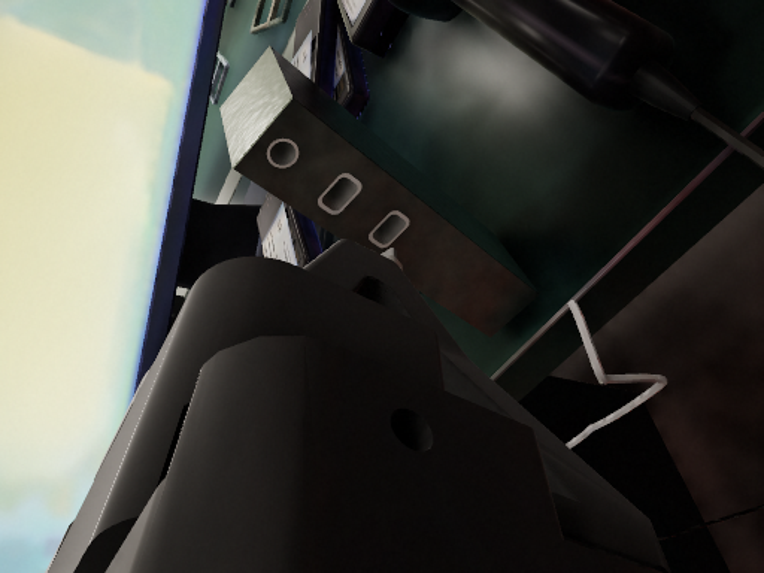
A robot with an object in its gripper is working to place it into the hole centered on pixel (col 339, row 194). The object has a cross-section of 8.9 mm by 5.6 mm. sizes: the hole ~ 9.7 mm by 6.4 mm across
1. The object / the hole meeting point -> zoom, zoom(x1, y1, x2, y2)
zoom(260, 130, 420, 290)
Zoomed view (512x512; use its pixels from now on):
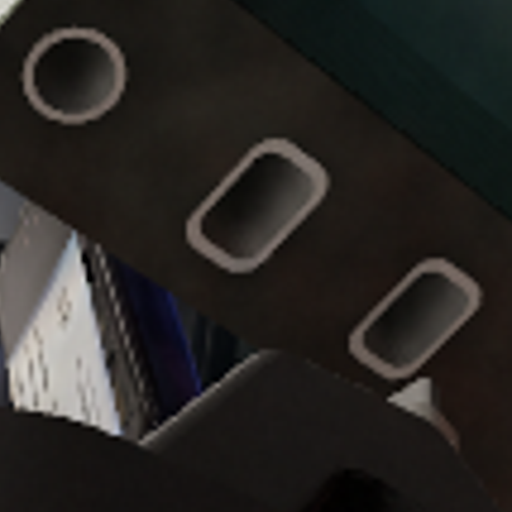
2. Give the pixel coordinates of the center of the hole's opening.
(257, 206)
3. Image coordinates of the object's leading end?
(398, 402)
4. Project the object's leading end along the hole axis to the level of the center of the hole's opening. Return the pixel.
(324, 251)
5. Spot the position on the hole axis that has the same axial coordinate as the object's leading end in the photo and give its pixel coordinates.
(325, 357)
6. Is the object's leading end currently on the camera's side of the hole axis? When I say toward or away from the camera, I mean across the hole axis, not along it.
No
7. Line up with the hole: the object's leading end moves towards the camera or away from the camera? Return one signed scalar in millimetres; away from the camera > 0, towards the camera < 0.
-6.8
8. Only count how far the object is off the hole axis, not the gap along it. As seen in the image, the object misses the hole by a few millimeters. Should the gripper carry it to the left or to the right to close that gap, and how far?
To the left, 3.5 mm
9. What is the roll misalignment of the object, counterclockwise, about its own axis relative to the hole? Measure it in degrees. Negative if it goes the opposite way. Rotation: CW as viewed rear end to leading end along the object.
-10
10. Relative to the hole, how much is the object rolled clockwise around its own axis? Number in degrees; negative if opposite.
10
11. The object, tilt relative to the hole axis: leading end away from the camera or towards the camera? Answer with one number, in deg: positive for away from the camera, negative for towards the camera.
10
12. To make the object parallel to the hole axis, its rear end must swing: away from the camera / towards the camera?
Away
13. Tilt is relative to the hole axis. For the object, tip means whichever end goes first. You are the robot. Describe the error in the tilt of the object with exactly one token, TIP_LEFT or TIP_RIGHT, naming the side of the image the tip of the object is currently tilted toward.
TIP_RIGHT
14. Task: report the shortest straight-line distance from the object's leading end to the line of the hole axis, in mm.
7.7
